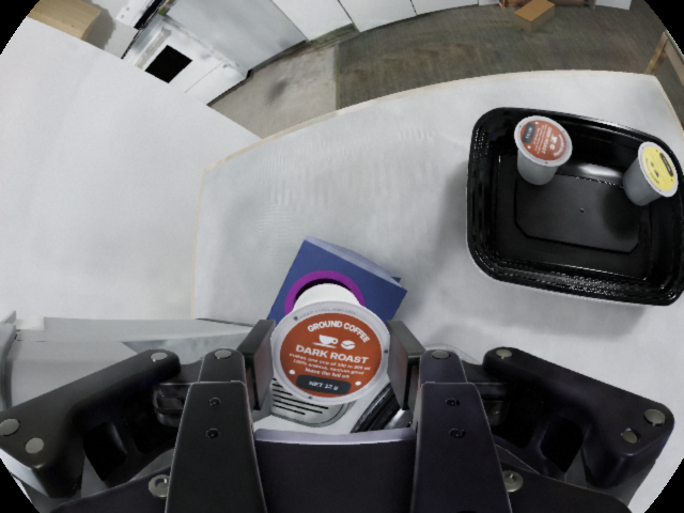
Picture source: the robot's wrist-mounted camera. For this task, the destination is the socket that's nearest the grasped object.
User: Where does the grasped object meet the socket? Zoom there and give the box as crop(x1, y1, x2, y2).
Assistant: crop(240, 190, 420, 370)
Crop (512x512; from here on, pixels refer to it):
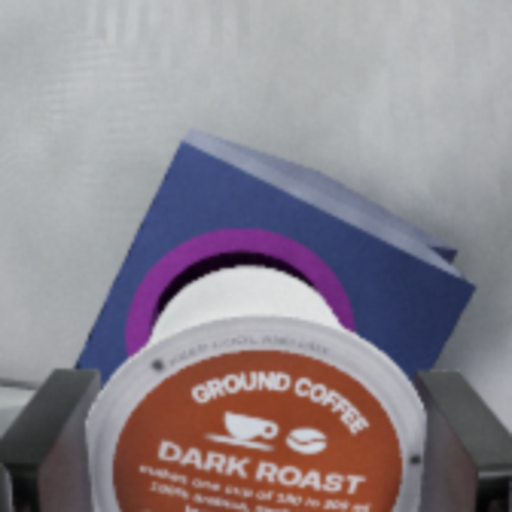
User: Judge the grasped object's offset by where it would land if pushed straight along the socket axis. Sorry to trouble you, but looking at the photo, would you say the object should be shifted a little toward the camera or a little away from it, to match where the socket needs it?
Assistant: away
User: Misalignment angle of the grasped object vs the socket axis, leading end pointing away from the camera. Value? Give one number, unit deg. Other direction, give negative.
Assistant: -3
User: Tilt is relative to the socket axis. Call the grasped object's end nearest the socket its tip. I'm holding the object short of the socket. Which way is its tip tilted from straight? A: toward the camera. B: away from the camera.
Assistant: A
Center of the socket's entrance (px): (240, 341)
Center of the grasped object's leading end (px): (247, 356)
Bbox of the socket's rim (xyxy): [148, 251, 333, 425]
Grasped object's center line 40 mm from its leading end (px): (256, 464)
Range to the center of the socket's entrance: 17.9 cm
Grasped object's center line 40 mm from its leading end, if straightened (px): (256, 450)
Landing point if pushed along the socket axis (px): (243, 315)
